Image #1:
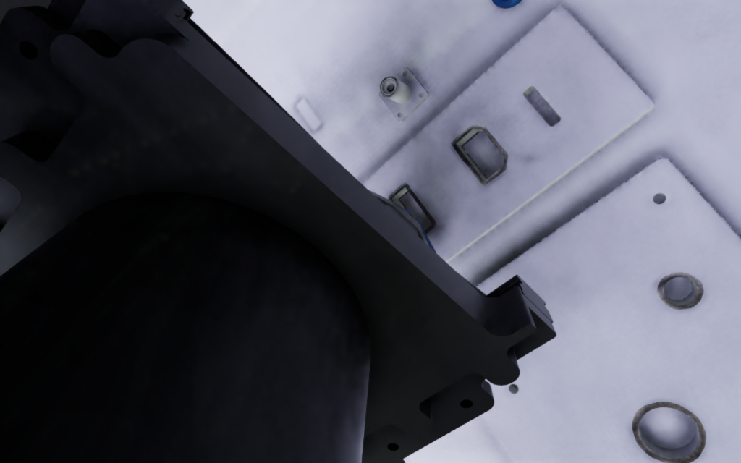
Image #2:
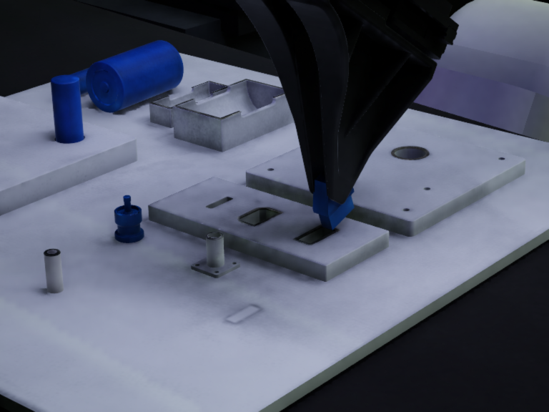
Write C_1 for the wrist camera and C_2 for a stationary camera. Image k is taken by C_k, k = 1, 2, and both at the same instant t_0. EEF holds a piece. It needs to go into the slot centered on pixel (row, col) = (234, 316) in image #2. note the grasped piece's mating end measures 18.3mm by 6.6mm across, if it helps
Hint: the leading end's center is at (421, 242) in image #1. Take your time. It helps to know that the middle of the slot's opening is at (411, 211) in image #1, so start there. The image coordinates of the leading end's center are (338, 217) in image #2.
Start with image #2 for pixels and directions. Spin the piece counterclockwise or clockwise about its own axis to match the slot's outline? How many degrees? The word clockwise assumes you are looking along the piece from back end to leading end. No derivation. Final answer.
counterclockwise, 1 degree
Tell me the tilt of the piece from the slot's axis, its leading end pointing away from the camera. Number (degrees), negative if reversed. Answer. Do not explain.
+16
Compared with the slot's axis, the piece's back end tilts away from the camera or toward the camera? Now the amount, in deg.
toward, 16 degrees
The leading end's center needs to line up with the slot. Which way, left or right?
left
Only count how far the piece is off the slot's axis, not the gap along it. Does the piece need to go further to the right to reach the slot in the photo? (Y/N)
N
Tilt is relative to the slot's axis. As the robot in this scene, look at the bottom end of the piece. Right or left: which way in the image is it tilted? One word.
right
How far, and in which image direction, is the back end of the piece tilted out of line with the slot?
12° to the left
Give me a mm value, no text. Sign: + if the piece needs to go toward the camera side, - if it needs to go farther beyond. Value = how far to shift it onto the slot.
9
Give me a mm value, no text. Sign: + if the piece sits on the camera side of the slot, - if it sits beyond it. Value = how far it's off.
-9
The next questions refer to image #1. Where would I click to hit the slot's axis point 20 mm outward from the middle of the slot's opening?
(392, 211)
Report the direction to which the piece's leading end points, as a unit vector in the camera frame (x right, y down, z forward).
[0.60, 0.22, 0.77]
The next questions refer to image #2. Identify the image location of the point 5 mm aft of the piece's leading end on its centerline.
(336, 209)
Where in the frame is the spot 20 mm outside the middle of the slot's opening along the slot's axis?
(316, 196)
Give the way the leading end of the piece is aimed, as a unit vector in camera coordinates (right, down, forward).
[0.24, 0.76, 0.60]
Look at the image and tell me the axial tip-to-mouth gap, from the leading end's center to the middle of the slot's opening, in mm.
5 mm
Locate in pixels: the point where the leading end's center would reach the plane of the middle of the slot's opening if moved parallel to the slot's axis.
(338, 226)
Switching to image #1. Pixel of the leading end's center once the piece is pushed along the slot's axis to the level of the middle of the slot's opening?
(426, 241)
